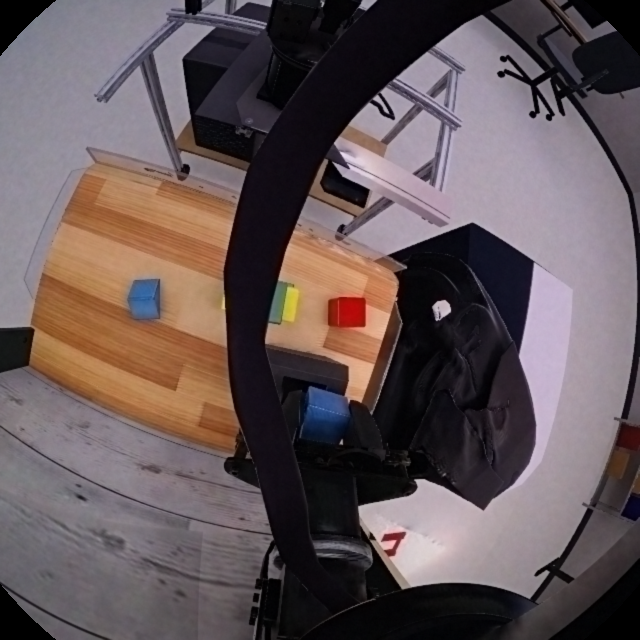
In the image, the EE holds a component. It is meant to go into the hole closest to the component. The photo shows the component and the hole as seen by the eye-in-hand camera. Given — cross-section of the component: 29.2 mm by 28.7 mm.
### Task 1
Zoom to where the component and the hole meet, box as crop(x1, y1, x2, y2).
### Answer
crop(230, 330, 410, 510)
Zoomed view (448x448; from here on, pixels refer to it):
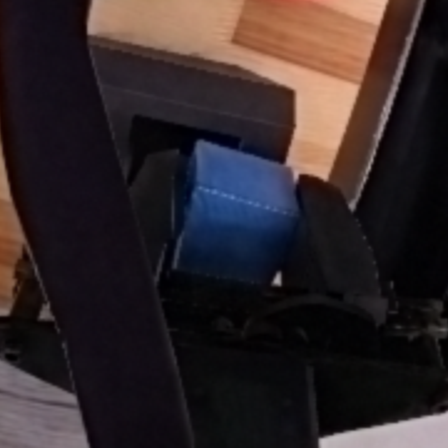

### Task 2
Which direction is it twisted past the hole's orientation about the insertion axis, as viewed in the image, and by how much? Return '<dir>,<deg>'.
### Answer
clockwise,8

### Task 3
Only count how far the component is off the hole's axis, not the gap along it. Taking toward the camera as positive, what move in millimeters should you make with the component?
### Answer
-5.9 mm

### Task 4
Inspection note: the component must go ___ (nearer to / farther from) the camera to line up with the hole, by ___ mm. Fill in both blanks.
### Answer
Farther from, 5.9 mm
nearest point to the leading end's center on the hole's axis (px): [171, 198]
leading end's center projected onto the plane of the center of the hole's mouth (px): [233, 166]
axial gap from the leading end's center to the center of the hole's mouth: 15.1 mm
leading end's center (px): [229, 194]

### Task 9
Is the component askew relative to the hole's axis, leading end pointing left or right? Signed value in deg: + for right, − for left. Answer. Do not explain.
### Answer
-4

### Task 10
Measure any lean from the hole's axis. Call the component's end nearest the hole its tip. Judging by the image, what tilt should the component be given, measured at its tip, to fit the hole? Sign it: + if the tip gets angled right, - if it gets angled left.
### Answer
4°

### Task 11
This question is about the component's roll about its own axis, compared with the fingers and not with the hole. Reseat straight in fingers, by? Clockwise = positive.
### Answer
-9°

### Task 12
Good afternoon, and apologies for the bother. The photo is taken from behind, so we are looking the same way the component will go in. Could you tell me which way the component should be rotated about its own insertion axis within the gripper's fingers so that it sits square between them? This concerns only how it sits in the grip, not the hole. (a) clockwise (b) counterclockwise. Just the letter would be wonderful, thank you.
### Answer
b
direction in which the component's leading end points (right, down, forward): [-0.01, -0.16, 0.99]

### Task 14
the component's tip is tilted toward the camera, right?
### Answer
no

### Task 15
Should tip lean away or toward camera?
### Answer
toward
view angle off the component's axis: 27°
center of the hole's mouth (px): [179, 171]

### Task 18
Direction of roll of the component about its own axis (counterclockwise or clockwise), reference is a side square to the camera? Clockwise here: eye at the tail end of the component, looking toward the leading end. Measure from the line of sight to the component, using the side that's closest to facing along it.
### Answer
clockwise
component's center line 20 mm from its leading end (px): [231, 227]
